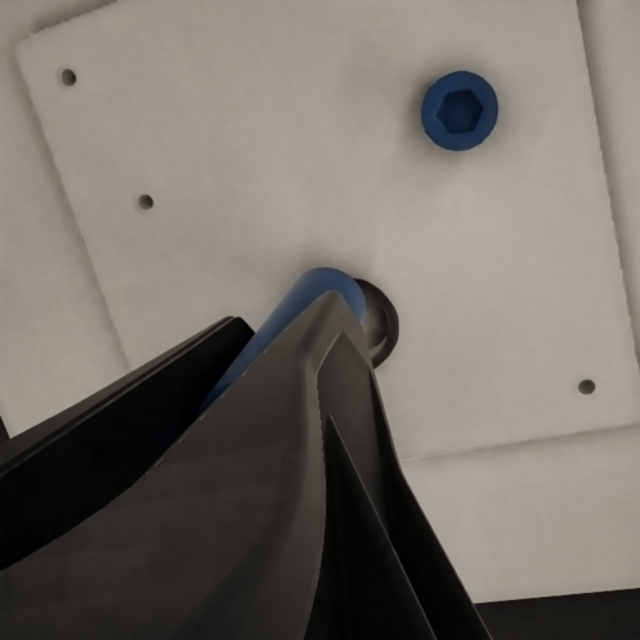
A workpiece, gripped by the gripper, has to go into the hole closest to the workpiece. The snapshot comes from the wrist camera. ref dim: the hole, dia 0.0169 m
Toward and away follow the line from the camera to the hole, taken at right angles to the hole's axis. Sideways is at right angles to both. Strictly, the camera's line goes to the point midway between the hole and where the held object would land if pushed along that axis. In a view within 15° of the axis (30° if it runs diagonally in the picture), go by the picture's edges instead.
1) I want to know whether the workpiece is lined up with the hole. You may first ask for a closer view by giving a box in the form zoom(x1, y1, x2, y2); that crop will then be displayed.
zoom(250, 180, 490, 420)
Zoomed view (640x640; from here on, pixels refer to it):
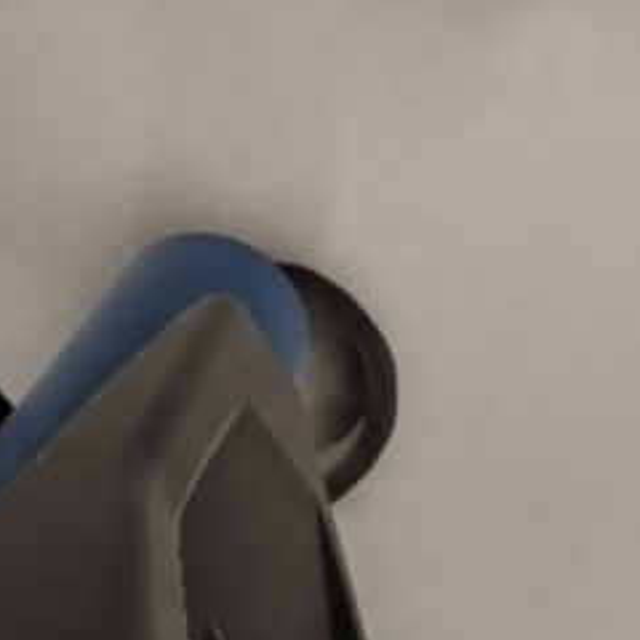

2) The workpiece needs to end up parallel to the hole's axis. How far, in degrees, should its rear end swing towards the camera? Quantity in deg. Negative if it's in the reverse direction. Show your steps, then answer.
If it were straight, the workpiece would be seen about 18° from end-on
It's seen about 24° from end-on
Its rear end leans 24 - 18 = 6° further from the camera, so its leading end points nearer to the camera
Final answer: 6

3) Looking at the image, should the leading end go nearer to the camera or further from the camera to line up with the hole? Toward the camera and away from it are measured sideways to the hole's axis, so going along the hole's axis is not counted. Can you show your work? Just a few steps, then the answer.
Leading end at [206, 331], hole at [264, 391]
Gap along the axis ≈ 9.2 mm
Pushed straight in, it lands at [227, 301]
Its miss has a component of 57.9 px nearer to the camera
Scale that way ≈ 11.65 px/mm
Offset = 57.9 / 11.65 = 5.0 mm
Final answer: further
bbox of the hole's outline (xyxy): [162, 289, 368, 490]
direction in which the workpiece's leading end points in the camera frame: [0.22, -0.37, 0.90]
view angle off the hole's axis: 19°
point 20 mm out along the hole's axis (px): [221, 474]
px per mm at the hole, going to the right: 12.2
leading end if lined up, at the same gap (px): [246, 426]
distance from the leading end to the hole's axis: 8.1 mm
